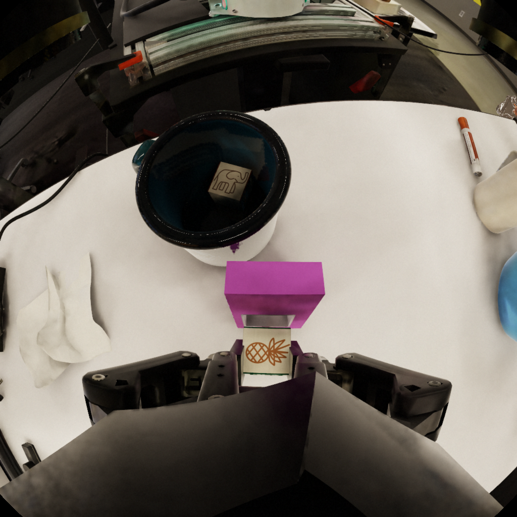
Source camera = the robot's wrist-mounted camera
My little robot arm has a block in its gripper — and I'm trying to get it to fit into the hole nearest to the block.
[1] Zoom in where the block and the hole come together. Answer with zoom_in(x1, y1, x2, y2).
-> zoom_in(200, 300, 320, 420)
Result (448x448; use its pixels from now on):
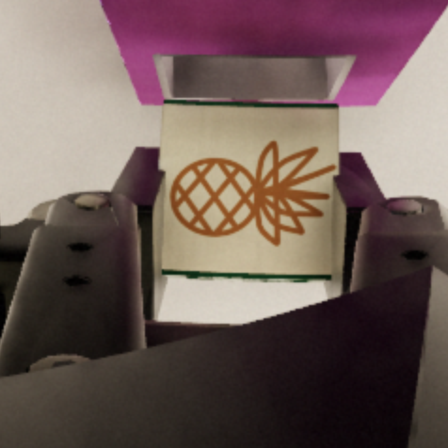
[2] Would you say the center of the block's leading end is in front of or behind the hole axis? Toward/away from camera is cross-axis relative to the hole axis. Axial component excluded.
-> in front
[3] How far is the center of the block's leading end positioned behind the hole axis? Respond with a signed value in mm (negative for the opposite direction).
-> -12.2
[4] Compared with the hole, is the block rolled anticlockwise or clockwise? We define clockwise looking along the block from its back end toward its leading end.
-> anticlockwise
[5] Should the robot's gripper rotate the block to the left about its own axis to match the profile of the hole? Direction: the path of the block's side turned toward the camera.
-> no
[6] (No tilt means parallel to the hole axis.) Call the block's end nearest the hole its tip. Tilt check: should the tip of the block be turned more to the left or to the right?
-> left
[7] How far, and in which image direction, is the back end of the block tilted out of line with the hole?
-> 2° to the left
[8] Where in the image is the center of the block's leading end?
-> [251, 119]
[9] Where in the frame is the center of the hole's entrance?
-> [251, 80]
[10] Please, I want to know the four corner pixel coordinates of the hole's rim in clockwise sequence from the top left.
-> [161, 56], [347, 57], [327, 99], [171, 97]
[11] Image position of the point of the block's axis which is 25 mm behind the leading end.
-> [246, 255]
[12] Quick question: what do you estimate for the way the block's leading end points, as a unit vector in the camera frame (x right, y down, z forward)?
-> [0.04, -0.88, 0.48]
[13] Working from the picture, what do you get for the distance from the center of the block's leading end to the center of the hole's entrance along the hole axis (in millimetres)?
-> 10.4 mm
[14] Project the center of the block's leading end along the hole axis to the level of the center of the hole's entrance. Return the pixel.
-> [252, 64]
